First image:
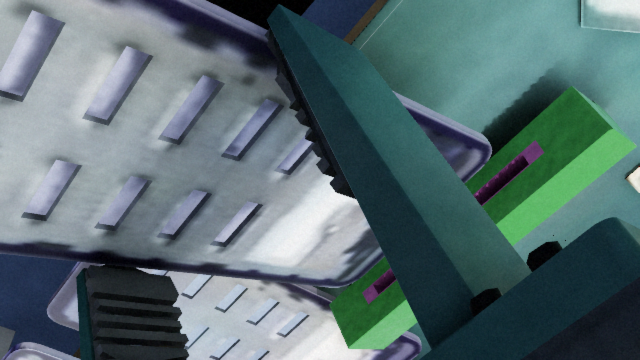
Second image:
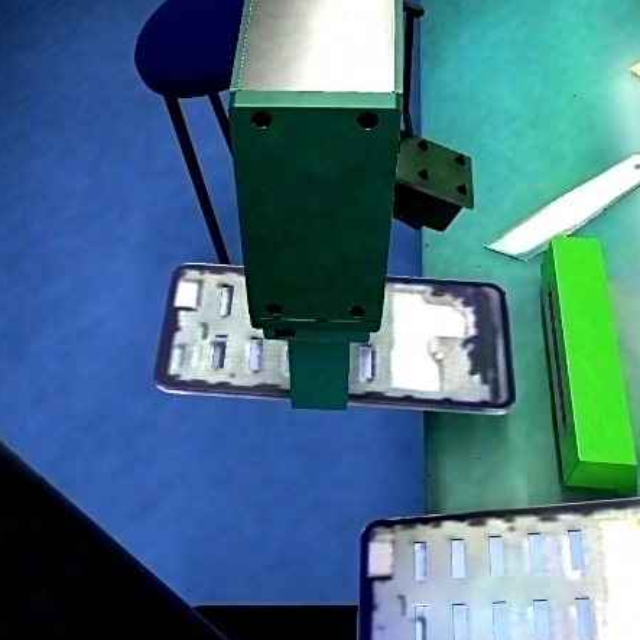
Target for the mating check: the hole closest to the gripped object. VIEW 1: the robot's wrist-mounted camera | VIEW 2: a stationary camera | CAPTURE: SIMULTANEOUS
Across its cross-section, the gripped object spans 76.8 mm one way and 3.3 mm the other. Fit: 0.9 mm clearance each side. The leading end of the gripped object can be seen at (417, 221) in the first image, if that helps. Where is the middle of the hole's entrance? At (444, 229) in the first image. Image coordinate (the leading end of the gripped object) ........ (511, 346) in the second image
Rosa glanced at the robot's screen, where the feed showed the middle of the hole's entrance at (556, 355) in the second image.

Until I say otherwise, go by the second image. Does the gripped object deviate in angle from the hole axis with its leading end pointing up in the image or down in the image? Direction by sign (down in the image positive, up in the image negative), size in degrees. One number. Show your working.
Leading end at (511, 346)
50 mm back along its center line: (404, 339)
If it were straight, that would be at (404, 338)
The difference has a component of 0.8 px down in the image
At about 2.15 px/mm, that's 0.8 / 2.15 = 0.4 mm
Its back end leans asin(0.4 / 50) = 0° that way
Answer: 0

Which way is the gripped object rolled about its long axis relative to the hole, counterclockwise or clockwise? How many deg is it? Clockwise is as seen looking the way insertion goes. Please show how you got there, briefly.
Across its leading end, its midline runs from (506, 292) to (516, 405)
Matched to the hole, that would run from (506, 292) to (516, 405)
So it's rolled about 0°
Answer: 0°

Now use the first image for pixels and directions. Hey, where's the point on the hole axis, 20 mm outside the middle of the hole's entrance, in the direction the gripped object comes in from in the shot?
(413, 220)

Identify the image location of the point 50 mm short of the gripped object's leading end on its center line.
(314, 195)

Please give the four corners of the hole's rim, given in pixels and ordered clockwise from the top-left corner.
(372, 284), (521, 153), (529, 164), (378, 294)

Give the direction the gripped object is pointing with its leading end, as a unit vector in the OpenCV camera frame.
[0.70, 0.20, 0.69]

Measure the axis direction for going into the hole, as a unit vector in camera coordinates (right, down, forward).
[0.70, 0.20, 0.69]

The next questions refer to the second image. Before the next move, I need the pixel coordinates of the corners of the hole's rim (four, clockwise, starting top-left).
(550, 289), (566, 423), (563, 429), (548, 296)

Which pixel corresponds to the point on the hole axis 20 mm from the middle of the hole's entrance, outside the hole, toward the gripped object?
(513, 352)

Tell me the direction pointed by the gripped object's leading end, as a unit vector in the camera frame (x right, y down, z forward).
[1.00, 0.07, -0.03]

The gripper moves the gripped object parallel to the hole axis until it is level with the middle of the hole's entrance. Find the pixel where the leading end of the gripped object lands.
(557, 349)

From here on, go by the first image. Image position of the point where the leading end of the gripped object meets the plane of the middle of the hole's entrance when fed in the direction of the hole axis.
(451, 230)

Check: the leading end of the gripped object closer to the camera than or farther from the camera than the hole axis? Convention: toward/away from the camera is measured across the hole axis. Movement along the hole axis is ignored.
closer

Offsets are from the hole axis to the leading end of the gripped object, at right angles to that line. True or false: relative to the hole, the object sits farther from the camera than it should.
False
